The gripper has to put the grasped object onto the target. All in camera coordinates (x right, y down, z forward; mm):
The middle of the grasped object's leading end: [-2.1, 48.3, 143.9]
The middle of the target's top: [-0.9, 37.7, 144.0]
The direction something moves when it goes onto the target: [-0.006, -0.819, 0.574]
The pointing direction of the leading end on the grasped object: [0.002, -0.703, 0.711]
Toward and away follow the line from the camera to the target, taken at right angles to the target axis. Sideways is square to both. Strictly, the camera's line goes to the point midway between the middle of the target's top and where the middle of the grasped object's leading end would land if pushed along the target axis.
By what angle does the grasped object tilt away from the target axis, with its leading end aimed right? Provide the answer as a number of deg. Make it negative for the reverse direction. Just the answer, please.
0.5
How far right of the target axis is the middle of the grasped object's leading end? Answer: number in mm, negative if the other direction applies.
-1
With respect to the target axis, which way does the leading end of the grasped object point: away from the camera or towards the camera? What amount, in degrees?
away, 10.3 degrees
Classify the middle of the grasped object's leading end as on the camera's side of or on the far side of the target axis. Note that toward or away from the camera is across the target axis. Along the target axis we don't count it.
far side
